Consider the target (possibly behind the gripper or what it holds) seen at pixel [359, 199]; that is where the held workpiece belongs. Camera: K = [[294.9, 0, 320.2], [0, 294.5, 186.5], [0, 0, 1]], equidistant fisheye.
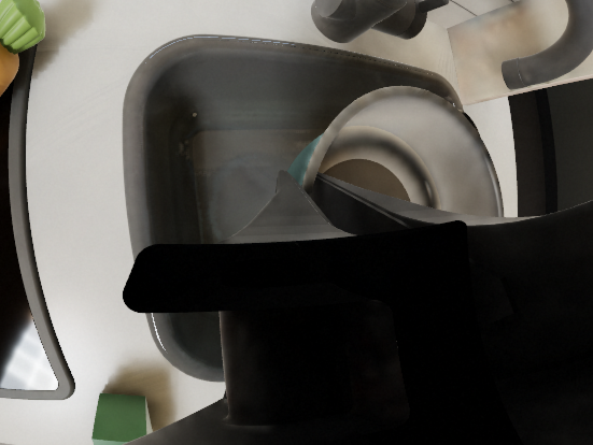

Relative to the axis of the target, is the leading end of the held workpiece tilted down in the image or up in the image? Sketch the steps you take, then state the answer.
Leading end at (364, 227)
10 mm back along its center line: (375, 227)
If it were straight, that would be at (375, 229)
The difference has a component of 1.5 px up in the image
At about 1.89 px/mm, that's 1.5 / 1.89 = 0.8 mm
Its tail end leans asin(0.8 / 10) = 5° that way, so its leading end points down in the image
Answer: Down
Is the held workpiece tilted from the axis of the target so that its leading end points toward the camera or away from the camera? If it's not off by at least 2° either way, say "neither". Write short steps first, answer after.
If it were straight, the held workpiece would be seen about 38° from end-on
It's seen about 35° from end-on
Its tail end leans 38 - 35 = 3° toward the camera, so its leading end points away from the camera
Answer: Away
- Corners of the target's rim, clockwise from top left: (141, 43), (456, 84), (468, 280), (183, 386)
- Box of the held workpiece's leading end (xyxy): [282, 143, 423, 310]
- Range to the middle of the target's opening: 16.7 cm
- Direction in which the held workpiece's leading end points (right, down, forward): [-0.44, 0.10, 0.89]
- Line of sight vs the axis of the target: 37°
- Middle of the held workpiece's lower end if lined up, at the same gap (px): (364, 199)
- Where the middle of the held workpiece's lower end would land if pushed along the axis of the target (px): (359, 226)
